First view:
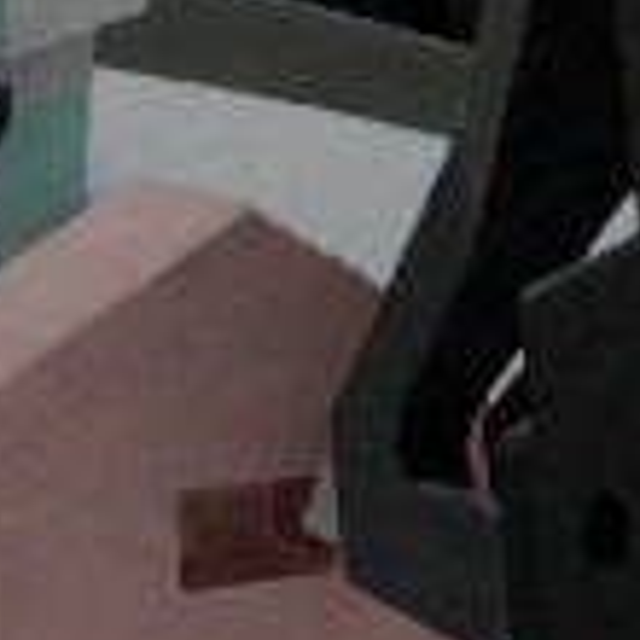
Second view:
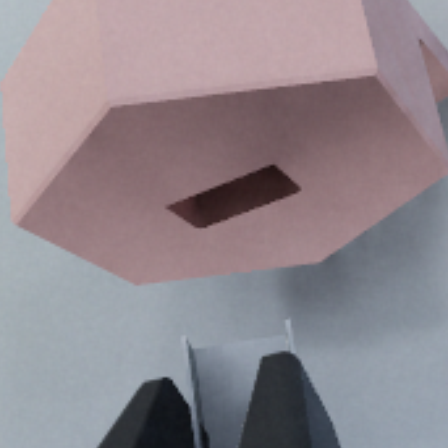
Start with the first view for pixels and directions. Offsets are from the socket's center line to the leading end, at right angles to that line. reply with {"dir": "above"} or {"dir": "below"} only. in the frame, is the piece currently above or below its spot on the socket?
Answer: {"dir": "above"}

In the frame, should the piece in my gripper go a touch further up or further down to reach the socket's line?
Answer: down

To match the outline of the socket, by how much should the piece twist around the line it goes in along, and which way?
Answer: Anticlockwise, 22°.

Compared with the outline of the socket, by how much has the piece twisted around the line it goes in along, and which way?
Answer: Clockwise, 22°.

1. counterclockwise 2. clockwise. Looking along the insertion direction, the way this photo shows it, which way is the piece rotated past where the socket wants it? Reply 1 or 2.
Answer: 2

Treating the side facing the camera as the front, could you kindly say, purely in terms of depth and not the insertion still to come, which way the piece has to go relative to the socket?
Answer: Toward the back

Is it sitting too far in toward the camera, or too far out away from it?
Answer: Too far in toward the camera
